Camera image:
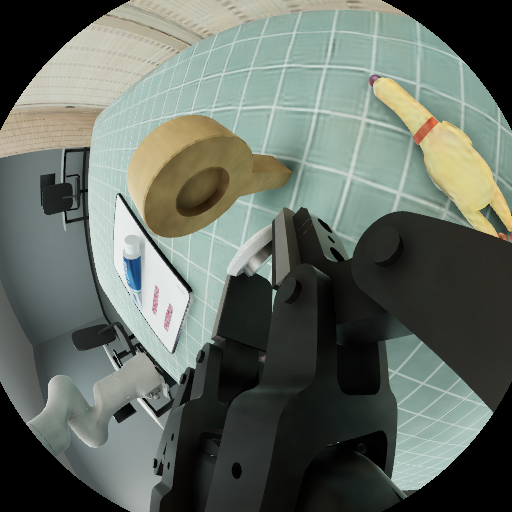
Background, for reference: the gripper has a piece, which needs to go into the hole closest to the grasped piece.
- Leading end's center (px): (248,242)
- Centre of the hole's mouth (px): (203,193)
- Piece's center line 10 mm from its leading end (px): (265,260)
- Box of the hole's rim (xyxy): [175, 166, 229, 216]
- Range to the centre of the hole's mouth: 10.0 cm
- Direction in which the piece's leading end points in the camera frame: [-0.69, -0.71, 0.11]
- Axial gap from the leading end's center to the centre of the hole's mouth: 36 mm
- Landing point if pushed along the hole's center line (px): (201,188)
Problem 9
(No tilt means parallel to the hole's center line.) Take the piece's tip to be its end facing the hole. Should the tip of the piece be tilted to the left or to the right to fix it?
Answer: The tip should be tilted to the right.
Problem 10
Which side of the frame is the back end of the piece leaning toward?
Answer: Right
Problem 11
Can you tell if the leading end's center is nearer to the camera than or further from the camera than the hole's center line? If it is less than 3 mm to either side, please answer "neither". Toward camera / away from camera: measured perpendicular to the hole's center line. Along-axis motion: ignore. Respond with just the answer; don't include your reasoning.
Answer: Nearer
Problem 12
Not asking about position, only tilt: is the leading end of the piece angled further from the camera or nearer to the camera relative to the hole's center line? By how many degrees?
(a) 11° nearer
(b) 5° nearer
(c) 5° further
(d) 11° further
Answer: b
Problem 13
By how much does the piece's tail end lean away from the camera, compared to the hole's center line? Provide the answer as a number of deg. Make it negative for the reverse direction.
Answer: 5
